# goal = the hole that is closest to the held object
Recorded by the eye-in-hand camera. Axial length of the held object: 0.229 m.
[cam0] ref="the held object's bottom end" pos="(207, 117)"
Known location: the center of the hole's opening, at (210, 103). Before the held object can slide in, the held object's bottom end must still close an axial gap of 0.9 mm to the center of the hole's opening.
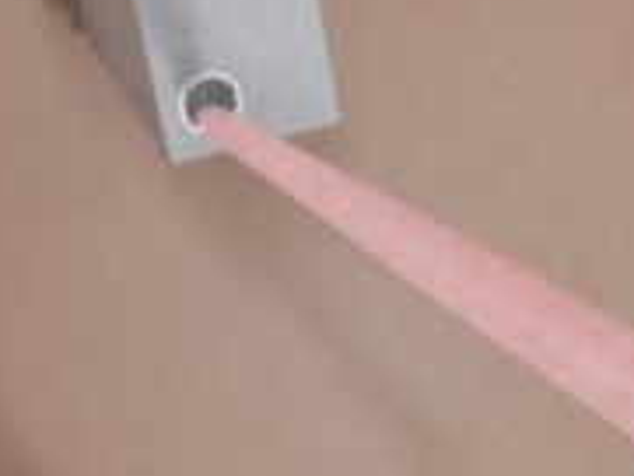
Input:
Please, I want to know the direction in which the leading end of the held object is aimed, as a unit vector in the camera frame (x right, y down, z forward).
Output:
[-0.48, -0.29, 0.83]
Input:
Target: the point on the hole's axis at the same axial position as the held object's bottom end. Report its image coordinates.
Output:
(212, 105)
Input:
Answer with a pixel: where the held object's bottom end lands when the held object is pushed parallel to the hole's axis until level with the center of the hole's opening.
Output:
(205, 115)
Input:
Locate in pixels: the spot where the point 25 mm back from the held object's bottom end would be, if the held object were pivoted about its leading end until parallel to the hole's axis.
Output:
(255, 180)
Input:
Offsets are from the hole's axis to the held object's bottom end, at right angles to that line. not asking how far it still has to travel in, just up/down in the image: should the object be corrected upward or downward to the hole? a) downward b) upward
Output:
b
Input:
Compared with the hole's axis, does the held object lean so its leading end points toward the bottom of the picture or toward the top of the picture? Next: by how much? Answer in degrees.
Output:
7° down
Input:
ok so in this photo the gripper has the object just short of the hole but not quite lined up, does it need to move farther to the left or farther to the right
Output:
farther to the right
